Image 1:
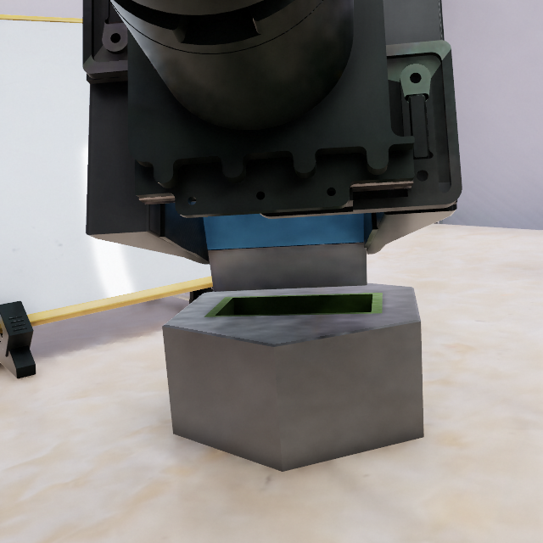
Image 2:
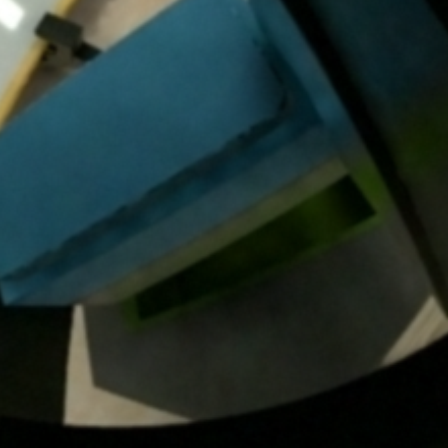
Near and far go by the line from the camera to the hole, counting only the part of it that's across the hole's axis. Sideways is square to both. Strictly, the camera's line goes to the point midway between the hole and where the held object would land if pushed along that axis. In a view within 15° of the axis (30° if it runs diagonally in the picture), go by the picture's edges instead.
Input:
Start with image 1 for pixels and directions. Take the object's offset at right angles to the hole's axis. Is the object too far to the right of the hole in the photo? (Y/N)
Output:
N
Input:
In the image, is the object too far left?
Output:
Yes
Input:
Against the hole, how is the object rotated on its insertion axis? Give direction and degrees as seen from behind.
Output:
Anticlockwise 4.4°
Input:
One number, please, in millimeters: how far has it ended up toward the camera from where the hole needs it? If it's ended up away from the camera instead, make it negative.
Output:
-5 mm
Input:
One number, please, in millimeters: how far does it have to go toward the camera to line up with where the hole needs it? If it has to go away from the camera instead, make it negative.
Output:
+5 mm
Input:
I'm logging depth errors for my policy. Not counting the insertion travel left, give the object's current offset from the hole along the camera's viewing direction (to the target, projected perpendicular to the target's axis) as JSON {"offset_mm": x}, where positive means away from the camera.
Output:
{"offset_mm": 5}
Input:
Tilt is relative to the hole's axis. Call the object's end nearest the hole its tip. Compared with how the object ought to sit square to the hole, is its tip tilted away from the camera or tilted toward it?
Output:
Away from the camera
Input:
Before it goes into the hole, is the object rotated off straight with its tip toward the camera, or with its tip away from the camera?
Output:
It's rotated with its tip away from the camera.
